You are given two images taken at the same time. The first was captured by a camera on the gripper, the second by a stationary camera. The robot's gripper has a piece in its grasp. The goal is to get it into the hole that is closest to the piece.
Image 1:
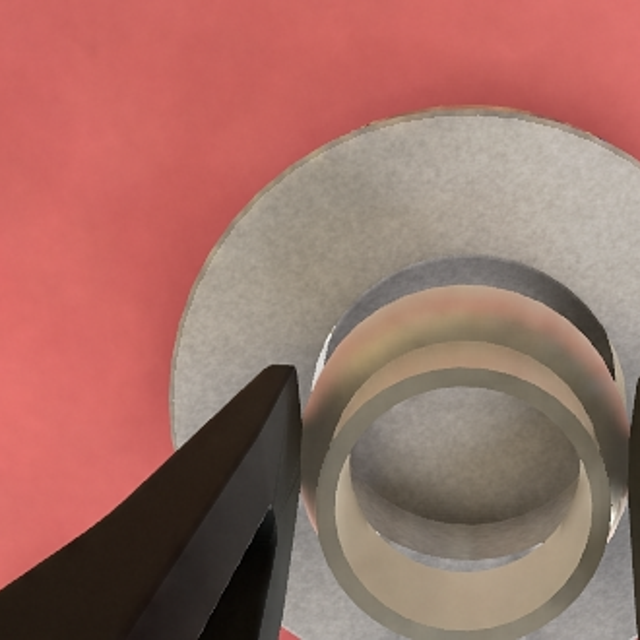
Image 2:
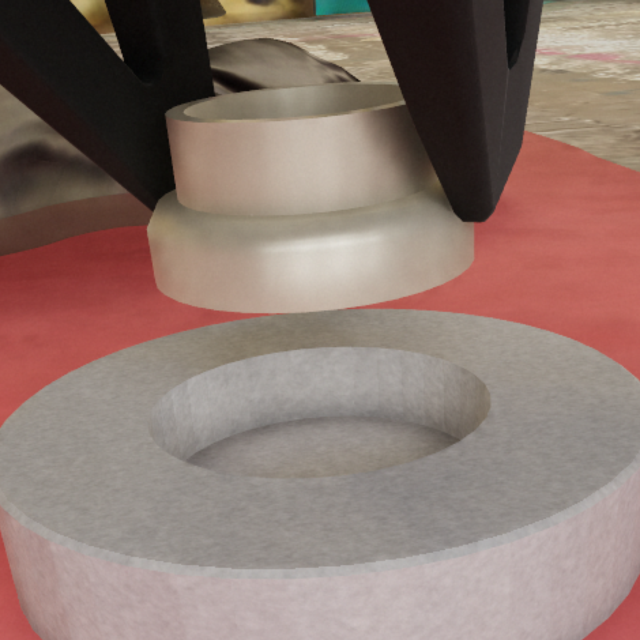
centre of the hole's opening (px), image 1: [468, 409]
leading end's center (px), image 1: [465, 440]
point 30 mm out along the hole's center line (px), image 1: [466, 505]
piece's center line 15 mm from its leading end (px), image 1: [464, 497]
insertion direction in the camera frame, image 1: [-0.01, -0.11, 0.99]
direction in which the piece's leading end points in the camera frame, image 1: [-0.01, -0.13, 0.99]
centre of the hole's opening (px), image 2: [318, 402]
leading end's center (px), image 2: [314, 262]
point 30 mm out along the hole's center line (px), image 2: [299, 152]
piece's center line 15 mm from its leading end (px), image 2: [303, 129]
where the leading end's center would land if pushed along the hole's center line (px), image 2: [324, 396]
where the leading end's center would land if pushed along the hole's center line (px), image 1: [467, 394]
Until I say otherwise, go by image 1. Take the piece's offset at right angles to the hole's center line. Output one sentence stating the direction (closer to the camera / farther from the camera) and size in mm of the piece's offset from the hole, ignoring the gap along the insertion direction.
The piece is 2.2 mm closer to the camera.
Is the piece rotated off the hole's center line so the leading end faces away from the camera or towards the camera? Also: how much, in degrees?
towards, 1°
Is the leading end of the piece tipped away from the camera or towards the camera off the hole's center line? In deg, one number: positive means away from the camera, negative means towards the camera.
-1
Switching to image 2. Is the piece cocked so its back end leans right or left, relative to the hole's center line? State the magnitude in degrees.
left, 1°
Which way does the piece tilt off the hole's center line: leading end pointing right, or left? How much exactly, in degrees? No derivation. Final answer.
right, 1°
